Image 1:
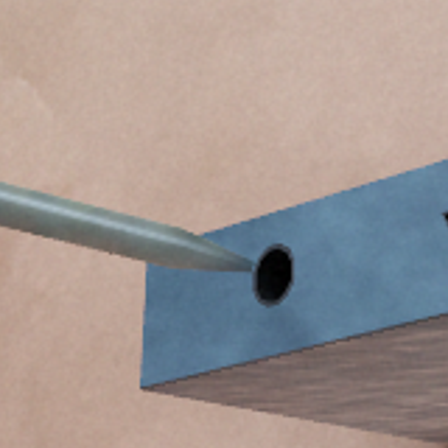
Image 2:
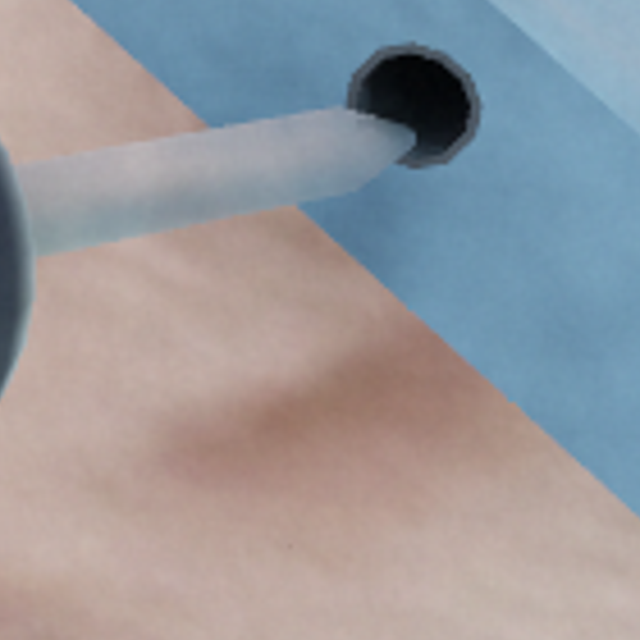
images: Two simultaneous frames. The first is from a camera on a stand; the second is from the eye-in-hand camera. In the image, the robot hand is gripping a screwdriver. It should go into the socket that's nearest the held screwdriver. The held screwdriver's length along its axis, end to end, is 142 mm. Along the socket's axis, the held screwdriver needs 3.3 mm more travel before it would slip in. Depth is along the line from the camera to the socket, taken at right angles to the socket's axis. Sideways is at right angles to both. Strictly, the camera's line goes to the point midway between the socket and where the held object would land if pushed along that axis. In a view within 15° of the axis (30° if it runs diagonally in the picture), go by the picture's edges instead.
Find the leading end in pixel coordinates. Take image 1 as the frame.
(251, 266)
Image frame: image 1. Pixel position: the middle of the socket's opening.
(273, 275)
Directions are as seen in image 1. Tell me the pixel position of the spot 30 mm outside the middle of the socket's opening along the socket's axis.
(17, 210)
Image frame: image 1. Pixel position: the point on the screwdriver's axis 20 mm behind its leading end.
(51, 219)
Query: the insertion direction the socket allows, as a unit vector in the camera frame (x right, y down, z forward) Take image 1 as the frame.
[0.61, 0.27, 0.75]
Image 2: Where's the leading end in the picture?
(404, 137)
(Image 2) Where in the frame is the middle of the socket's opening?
(413, 106)
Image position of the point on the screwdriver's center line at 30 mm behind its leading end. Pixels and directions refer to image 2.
(113, 200)
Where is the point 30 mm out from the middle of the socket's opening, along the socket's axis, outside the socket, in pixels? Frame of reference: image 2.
(242, 387)
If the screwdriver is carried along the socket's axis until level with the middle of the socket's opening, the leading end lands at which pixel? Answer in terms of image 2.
(421, 109)
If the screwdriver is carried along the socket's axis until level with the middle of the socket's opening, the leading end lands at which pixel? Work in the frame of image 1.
(276, 273)
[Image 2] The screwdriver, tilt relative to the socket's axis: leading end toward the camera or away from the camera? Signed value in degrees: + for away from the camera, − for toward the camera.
+10.9
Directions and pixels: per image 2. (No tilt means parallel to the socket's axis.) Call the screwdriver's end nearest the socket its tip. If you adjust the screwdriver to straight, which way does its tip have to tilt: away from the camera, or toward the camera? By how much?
Toward the camera, 10.9 degrees
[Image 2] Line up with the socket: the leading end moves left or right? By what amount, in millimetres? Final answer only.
left, 0.4 mm
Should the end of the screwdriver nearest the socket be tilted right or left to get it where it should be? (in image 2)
left
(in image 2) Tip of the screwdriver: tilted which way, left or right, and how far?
16.9° to the right
